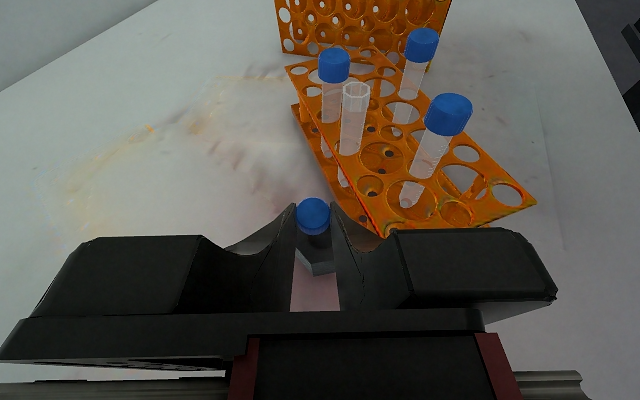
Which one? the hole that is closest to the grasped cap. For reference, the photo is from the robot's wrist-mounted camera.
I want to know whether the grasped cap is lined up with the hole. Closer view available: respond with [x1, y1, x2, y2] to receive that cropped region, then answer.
[260, 170, 360, 270]
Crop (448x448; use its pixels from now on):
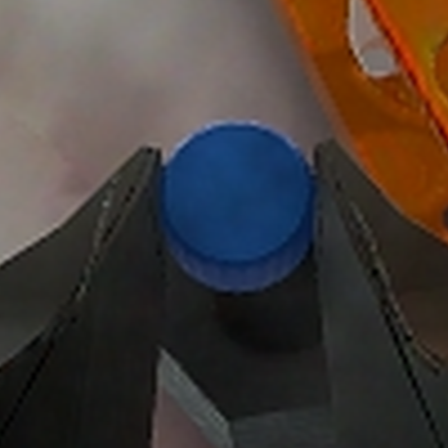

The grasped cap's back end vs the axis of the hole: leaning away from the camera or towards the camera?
Towards
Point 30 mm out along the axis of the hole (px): (270,196)
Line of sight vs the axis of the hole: 25°
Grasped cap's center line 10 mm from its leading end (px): (236,196)
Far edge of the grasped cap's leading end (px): (232,145)
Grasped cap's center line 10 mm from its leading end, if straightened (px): (234,180)
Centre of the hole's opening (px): (278,289)
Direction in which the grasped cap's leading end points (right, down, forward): [0.01, 0.34, 0.94]
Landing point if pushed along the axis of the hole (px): (249,292)
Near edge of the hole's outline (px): (286,355)

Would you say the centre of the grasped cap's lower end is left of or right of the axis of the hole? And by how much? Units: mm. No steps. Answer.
5 mm left
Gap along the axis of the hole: 25 mm
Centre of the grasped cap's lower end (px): (239,216)
